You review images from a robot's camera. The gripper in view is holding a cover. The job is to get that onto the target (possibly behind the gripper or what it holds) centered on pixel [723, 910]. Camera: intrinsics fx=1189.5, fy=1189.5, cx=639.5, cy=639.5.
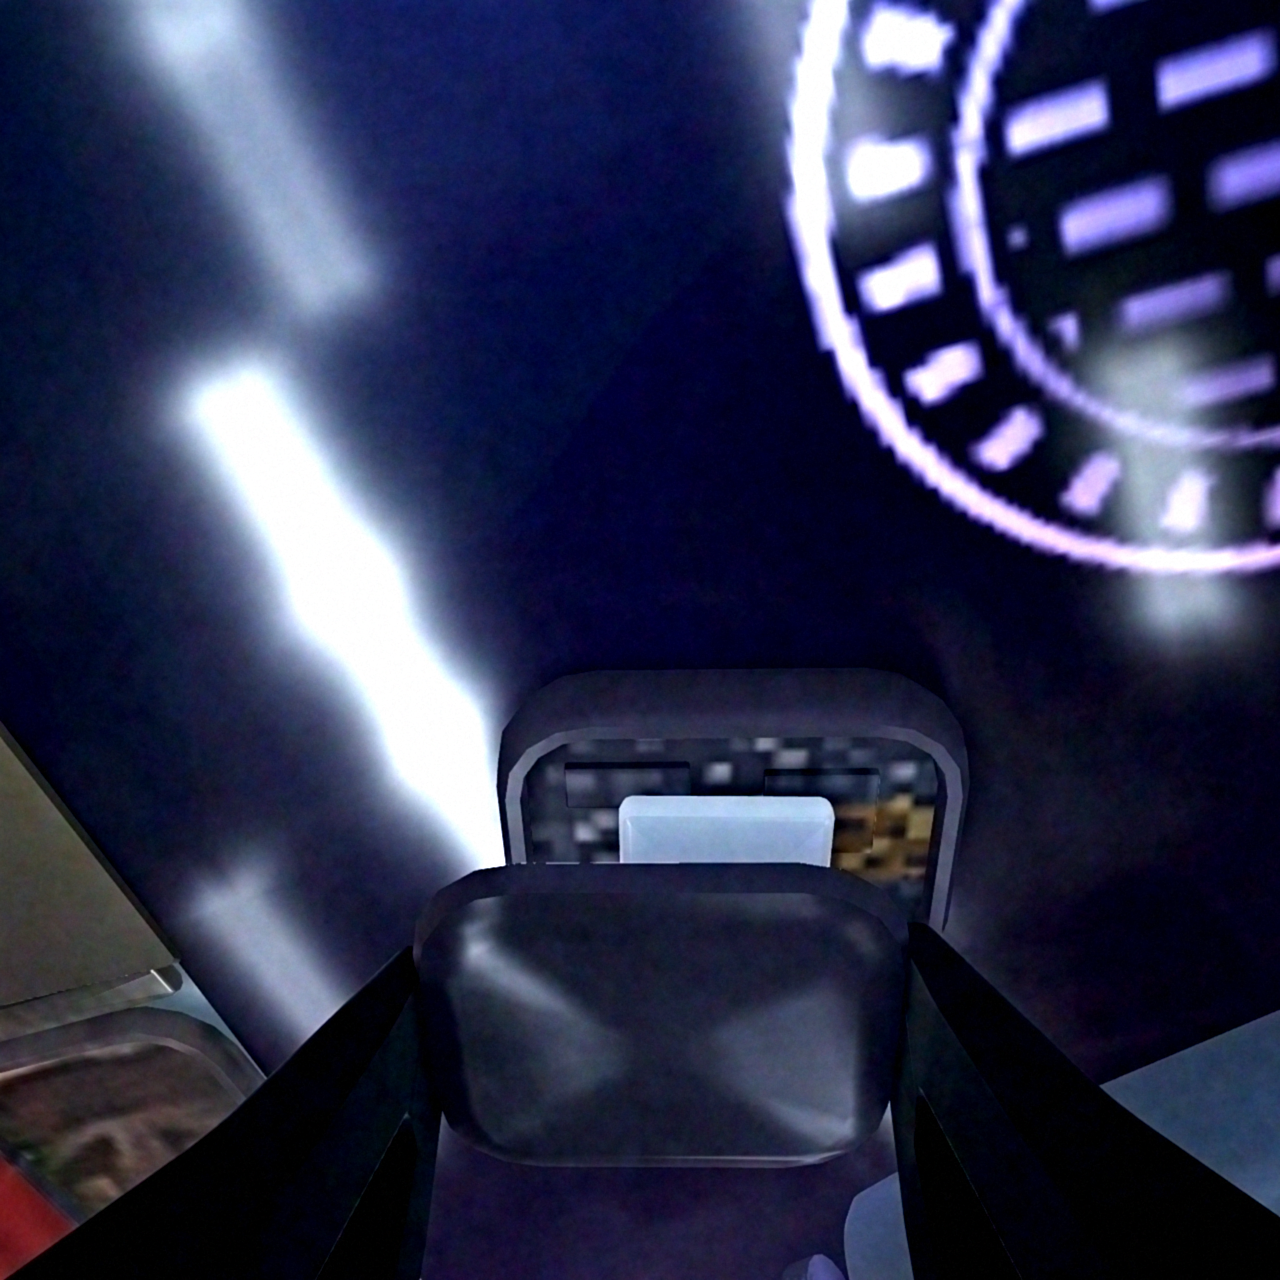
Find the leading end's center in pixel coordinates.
(661, 1012)

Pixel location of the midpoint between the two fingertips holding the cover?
(661, 984)

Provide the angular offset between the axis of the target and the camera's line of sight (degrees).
46°

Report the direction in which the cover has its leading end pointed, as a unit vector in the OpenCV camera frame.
[0.02, -0.50, 0.87]

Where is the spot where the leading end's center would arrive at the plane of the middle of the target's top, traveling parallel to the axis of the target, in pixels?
(662, 923)

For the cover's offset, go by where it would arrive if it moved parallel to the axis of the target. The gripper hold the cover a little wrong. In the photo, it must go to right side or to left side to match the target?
Right side

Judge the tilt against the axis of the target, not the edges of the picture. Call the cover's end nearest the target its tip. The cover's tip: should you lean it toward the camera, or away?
toward

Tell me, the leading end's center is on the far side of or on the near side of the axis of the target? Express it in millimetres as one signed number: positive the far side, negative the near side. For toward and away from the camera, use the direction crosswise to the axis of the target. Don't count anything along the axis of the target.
1.6

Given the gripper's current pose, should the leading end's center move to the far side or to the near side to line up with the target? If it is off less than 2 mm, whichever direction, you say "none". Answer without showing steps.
none
